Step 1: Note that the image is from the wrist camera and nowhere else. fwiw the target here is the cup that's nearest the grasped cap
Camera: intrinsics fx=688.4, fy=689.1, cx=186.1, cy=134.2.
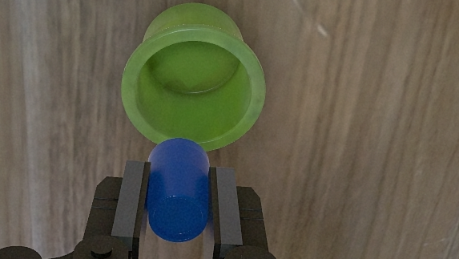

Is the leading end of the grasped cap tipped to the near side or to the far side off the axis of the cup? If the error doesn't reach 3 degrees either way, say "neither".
far side
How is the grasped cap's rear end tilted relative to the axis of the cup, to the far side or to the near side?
near side
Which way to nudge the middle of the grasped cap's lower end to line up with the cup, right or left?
right
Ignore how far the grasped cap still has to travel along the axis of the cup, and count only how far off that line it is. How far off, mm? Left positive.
5 mm
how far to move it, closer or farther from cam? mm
farther, 3 mm
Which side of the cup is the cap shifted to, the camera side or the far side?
The camera side, 3 mm.
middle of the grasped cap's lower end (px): (178, 164)
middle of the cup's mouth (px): (193, 94)
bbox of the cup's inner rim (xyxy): [134, 41, 251, 142]
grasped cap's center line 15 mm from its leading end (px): (178, 192)
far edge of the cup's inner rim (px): (192, 142)
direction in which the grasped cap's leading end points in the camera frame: [0.00, -0.49, 0.87]
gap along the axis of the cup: 45 mm
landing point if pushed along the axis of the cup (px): (180, 87)
